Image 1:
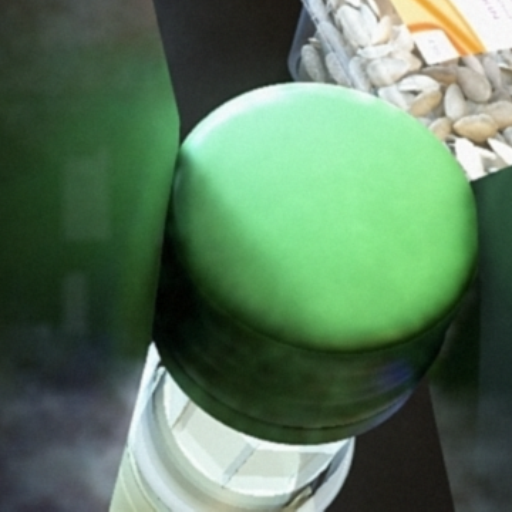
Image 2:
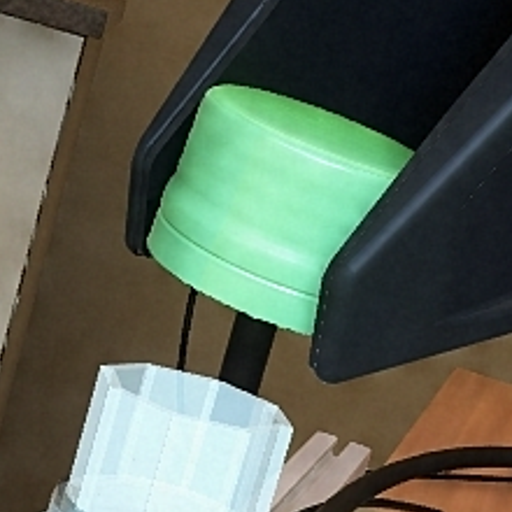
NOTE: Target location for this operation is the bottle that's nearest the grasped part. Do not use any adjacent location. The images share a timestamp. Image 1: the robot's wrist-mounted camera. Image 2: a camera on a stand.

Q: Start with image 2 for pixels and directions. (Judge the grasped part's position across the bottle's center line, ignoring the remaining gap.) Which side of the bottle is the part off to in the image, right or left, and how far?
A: Right, 3.9 mm

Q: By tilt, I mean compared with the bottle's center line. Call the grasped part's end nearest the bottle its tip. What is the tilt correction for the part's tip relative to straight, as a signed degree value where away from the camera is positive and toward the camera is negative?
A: -6°

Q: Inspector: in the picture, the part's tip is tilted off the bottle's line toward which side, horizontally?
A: Left

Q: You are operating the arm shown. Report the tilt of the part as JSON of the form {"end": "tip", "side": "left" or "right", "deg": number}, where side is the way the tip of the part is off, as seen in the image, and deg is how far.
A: {"end": "tip", "side": "left", "deg": 5}

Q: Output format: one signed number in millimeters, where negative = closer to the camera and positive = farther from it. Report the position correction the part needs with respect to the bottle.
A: 1.2

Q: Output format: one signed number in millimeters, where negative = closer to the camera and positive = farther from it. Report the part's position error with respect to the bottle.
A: -1.2

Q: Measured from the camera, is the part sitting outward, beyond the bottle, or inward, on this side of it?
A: Inward
